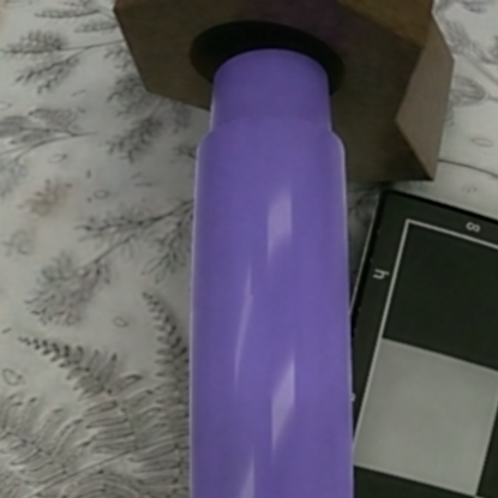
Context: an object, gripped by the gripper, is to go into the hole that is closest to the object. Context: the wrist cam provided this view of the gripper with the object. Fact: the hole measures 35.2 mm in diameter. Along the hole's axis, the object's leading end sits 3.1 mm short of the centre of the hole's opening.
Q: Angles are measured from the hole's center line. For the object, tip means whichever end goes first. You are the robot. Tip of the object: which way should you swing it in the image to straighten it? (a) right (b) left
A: a
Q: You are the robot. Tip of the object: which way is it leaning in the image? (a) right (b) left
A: b
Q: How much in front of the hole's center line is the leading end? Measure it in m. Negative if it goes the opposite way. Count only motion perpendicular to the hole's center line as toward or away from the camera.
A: -0.0001
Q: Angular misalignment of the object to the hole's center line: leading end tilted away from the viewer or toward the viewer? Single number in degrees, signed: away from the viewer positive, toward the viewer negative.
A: 3
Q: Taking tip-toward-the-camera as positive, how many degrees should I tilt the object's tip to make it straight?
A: 3 degrees
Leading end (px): (270, 77)
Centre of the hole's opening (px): (266, 65)
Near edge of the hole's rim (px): (278, 23)
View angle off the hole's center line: 57 deg
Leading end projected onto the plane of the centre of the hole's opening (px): (273, 67)
